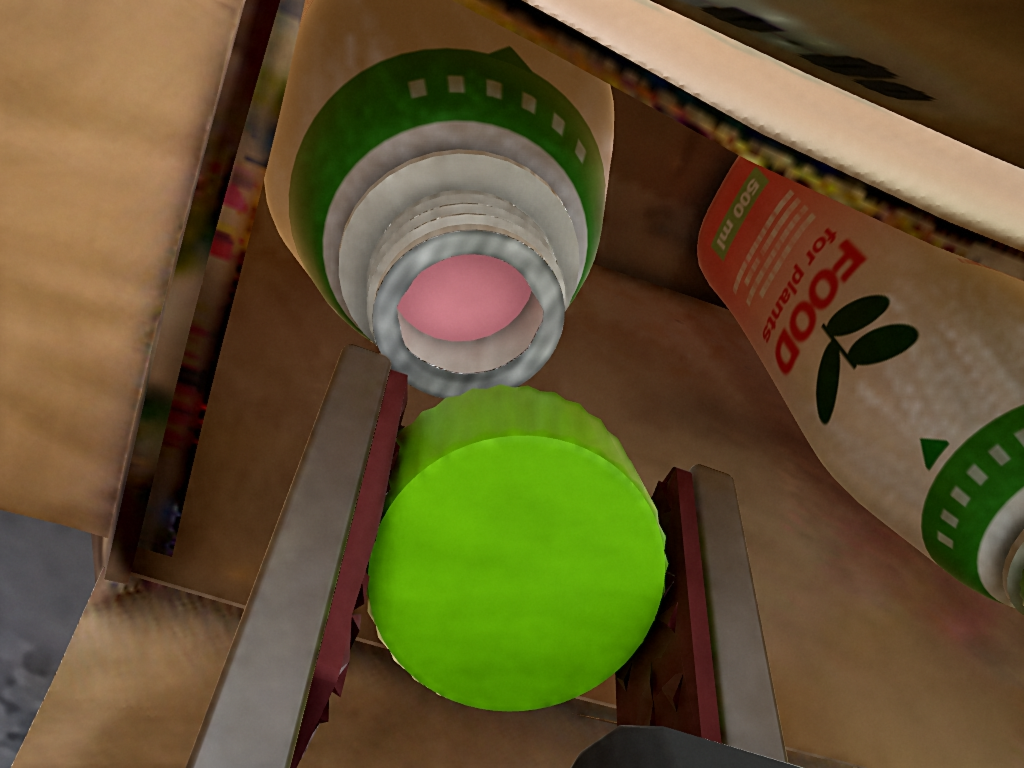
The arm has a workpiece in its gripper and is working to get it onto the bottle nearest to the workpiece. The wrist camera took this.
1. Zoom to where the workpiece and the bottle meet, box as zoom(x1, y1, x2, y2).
zoom(250, 70, 830, 650)
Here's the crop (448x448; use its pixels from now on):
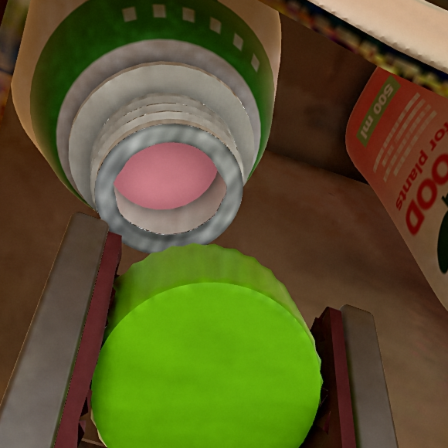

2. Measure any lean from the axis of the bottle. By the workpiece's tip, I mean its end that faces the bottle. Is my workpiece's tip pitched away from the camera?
Yes.

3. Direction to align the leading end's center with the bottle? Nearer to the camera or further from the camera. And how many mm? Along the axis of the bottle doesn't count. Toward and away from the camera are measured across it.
Nearer, 11.1 mm

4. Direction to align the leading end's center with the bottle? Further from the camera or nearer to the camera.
Nearer

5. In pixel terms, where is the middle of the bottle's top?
[169, 192]

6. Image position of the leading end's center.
[196, 346]

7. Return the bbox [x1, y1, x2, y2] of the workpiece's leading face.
[89, 243, 300, 442]

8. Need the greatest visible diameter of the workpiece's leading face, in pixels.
214 px

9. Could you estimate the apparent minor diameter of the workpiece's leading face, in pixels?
198 px

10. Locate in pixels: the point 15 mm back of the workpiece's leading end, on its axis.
[206, 389]

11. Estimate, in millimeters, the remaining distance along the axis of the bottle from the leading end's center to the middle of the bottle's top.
27.6 mm

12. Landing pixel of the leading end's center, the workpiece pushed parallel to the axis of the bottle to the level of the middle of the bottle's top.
[178, 247]

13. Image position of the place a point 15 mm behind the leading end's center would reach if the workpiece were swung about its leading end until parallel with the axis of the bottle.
[209, 418]

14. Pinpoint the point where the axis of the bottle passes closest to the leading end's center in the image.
[186, 285]
